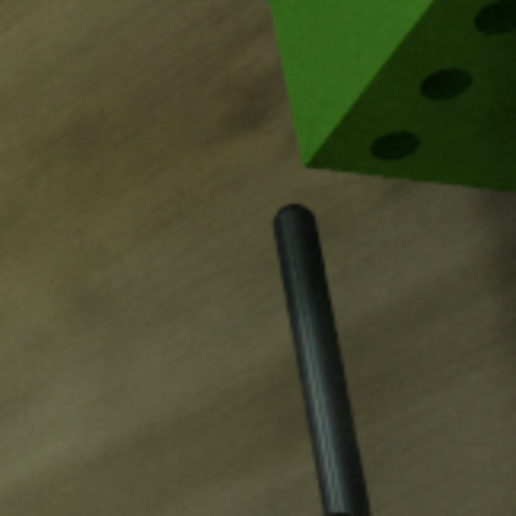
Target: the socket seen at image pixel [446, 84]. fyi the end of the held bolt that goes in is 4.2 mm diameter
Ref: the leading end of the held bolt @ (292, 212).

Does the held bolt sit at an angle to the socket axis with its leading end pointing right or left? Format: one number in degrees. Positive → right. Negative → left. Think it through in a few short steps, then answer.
Leading end at (292, 212)
30 mm back along its center line: (343, 491)
If it were straight, that would be at (346, 489)
The difference has a component of 3.3 px left
At about 10.93 px/mm, that's 3.3 / 10.93 = 0.3 mm
Its tail end leans asin(0.3 / 30) = 1° that way, so its leading end points right
Answer: 1

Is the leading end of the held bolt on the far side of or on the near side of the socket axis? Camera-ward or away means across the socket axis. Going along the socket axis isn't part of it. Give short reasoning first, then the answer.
Leading end at (292, 212), socket at (446, 84)
Gap along the axis ≈ 15.5 mm
Pushed straight in, it lands at (266, 82)
Its miss has a component of 40.9 px to the near side
Scale that way ≈ 5.51 px/mm
Offset = 40.9 / 5.51 = 7.4 mm
Answer: near side

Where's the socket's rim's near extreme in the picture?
(444, 69)

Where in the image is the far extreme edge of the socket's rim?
(448, 99)

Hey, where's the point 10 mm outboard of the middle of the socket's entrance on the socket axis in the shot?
(465, 164)

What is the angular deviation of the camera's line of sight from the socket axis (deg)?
57

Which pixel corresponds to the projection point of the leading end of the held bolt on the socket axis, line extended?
(476, 210)
